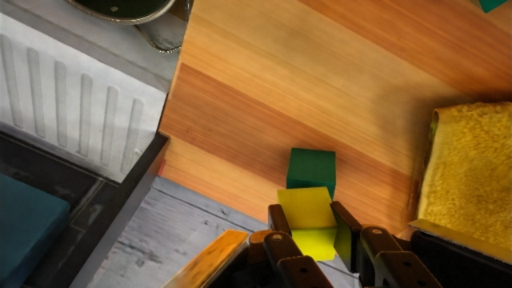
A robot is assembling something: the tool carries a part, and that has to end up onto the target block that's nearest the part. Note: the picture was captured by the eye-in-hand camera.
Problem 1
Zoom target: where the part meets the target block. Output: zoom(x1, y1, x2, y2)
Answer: zoom(240, 140, 350, 250)
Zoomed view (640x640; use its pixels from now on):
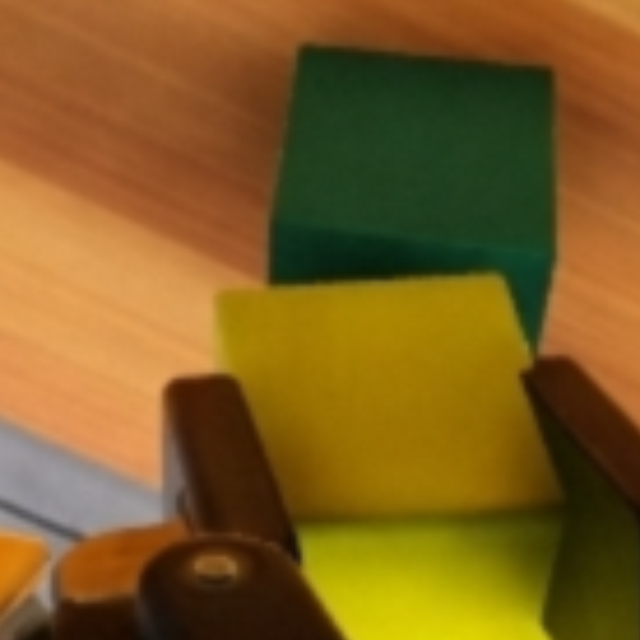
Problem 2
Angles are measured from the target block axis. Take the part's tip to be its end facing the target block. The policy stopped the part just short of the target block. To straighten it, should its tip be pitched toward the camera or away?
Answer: Its tip should be pitched toward the camera.
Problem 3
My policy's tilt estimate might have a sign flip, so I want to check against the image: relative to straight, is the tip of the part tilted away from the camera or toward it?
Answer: The tip is tilted away from the camera.
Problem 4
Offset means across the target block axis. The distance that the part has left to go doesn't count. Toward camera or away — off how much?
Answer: 1.2 mm away from the camera.
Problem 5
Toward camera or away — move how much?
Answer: 1.2 mm toward the camera.
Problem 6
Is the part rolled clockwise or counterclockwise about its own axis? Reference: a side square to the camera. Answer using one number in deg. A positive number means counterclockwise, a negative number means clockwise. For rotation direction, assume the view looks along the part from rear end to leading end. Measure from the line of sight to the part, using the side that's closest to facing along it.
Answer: -12
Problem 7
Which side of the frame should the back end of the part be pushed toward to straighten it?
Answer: Left
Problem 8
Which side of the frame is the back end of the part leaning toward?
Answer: Right
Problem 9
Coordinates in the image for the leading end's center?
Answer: (350, 379)
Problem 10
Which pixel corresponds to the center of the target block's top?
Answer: (400, 332)
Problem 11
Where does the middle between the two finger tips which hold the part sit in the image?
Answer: (370, 445)
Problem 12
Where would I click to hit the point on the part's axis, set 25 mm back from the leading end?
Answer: (397, 580)
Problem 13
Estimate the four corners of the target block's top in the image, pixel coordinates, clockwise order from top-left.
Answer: (267, 220), (559, 254), (524, 436), (260, 400)
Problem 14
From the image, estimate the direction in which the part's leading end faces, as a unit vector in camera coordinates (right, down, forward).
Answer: [-0.05, -0.58, 0.81]
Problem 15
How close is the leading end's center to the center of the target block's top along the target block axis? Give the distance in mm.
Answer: 6.2 mm
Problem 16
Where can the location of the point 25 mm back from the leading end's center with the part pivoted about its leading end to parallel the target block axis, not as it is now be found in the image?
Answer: (328, 589)
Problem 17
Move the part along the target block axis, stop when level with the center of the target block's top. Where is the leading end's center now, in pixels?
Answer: (355, 334)
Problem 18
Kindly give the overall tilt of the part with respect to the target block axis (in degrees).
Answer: 15°
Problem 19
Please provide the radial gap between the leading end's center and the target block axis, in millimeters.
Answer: 4.9 mm
